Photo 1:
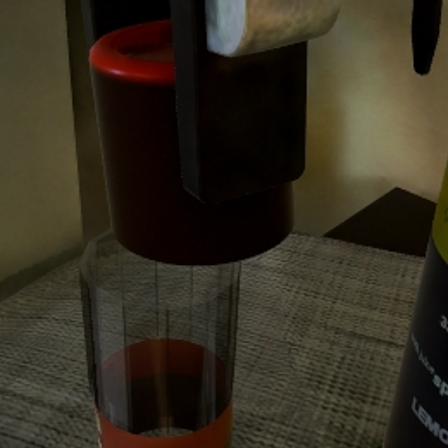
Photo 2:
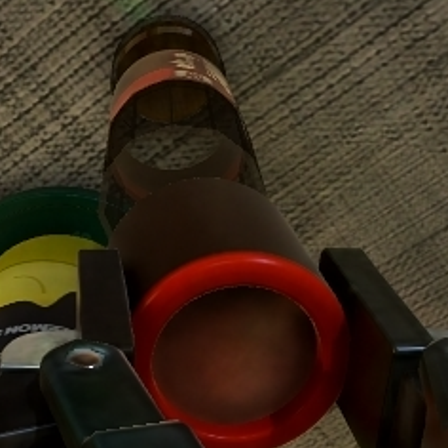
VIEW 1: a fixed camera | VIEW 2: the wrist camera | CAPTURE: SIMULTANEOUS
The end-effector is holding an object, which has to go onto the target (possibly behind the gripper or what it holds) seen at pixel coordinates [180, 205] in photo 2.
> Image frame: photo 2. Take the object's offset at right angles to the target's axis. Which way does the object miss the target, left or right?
right

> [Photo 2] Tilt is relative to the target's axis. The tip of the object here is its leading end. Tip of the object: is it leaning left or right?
Left.

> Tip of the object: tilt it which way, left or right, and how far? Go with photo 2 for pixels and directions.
5° to the right

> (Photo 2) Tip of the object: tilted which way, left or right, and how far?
5° to the left

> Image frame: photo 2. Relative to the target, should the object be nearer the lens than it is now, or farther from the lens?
Nearer
